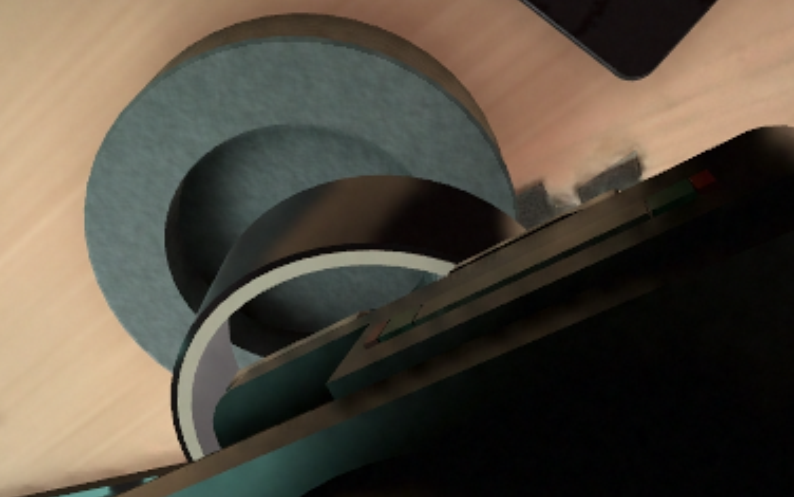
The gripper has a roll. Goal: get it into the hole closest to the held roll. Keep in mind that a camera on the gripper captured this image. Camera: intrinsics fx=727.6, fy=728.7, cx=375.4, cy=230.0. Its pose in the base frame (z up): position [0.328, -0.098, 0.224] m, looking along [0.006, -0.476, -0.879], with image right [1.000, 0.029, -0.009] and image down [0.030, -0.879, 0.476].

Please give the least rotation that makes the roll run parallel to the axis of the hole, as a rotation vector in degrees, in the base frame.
[1, 4, 0]

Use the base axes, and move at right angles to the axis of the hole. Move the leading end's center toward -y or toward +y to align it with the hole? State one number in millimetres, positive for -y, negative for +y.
10

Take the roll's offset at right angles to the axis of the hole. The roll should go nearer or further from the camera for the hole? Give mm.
Further, 12 mm.

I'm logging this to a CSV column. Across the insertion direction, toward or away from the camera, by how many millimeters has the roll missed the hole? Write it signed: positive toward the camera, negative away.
12

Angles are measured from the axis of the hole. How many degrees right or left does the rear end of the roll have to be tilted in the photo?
3.6° right.

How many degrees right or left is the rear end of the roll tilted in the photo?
3.6° left.

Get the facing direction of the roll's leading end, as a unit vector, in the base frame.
[0.06, -0.01, -1.00]
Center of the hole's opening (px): [303, 254]
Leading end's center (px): [387, 339]
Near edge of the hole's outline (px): [311, 124]
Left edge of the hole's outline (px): [164, 241]
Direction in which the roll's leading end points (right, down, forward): [0.07, -0.47, 0.88]
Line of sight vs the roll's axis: 36.4°
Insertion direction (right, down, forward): [0.01, -0.48, 0.88]
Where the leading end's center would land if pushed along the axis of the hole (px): [386, 229]
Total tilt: 3.6°
